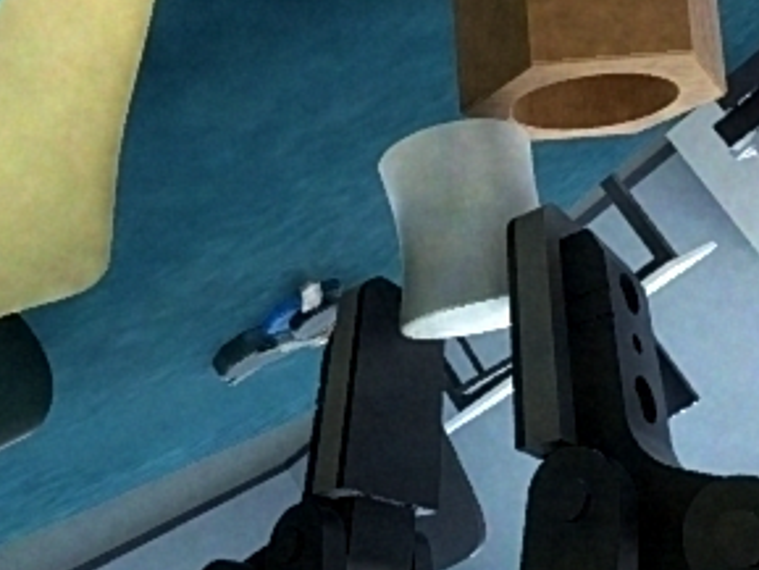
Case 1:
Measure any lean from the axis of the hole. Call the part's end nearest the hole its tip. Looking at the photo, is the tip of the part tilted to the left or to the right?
To the left.
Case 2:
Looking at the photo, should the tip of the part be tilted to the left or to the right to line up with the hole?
To the right.
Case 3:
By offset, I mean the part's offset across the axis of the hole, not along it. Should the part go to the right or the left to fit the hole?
It should go to the right.
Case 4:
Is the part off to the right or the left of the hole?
It's off to the left.
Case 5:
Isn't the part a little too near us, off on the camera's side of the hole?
Yes
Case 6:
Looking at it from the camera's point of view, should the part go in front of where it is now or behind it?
behind
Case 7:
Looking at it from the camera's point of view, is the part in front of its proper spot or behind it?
front
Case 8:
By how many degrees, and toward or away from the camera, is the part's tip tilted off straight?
9 degrees, away from the camera.
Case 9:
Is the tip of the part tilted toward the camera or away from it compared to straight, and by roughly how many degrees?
Away from the camera, 9°
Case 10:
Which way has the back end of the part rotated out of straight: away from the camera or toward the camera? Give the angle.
Toward the camera, 9°
